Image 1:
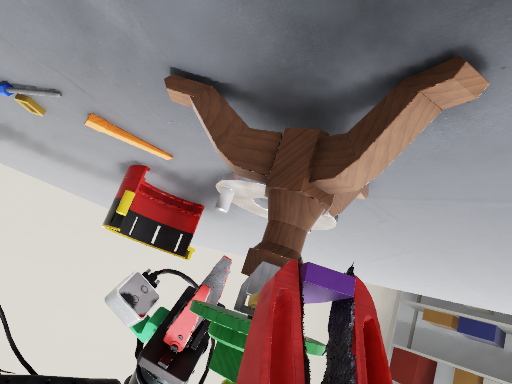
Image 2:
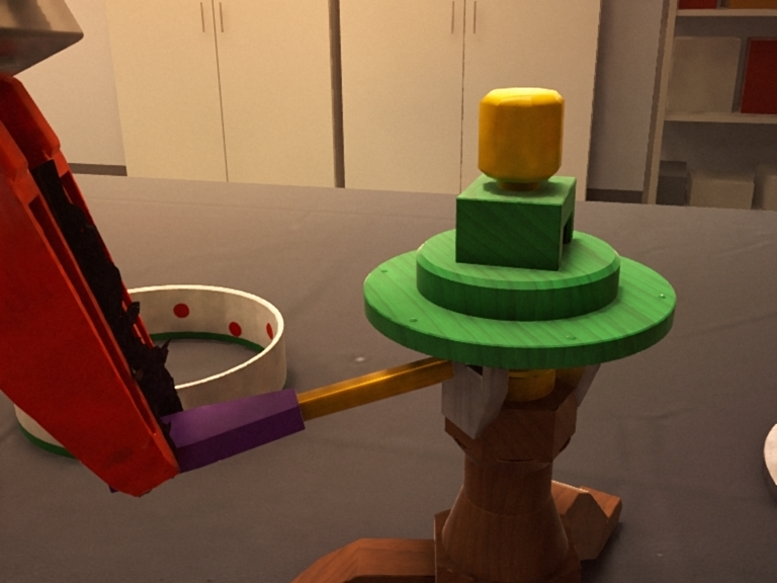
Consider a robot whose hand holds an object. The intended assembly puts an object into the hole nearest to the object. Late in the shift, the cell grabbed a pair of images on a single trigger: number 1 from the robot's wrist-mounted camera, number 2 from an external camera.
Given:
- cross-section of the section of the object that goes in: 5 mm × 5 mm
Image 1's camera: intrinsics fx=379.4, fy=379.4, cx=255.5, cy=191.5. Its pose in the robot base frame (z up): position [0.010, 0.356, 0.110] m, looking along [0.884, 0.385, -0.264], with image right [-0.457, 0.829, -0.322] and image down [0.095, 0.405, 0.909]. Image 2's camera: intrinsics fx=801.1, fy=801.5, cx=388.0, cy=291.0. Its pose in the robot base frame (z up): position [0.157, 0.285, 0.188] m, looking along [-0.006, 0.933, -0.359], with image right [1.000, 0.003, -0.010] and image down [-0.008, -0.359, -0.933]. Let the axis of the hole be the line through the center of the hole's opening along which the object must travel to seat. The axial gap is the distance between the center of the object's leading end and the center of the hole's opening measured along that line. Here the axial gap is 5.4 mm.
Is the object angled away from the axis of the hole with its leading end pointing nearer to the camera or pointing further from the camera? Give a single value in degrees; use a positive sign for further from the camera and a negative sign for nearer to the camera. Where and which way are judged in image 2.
-18.5
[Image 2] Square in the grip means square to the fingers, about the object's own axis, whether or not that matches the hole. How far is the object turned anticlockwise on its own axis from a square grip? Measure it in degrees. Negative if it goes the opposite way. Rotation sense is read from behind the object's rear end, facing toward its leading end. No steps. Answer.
-0.9
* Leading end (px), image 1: (251, 301)
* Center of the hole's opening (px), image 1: (250, 301)
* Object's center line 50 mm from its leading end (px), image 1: (296, 289)
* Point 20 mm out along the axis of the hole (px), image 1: (250, 301)
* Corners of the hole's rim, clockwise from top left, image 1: (246, 293), (258, 297), (254, 310), (242, 305)
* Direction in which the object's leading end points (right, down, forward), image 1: [-0.32, 0.34, 0.88]
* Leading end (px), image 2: (452, 365)
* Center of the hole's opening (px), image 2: (473, 360)
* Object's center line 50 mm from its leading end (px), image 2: (225, 428)
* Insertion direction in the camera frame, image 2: [0.88, -0.18, 0.44]
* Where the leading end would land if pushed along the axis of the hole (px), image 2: (472, 360)
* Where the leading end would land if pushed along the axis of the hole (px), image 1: (251, 301)
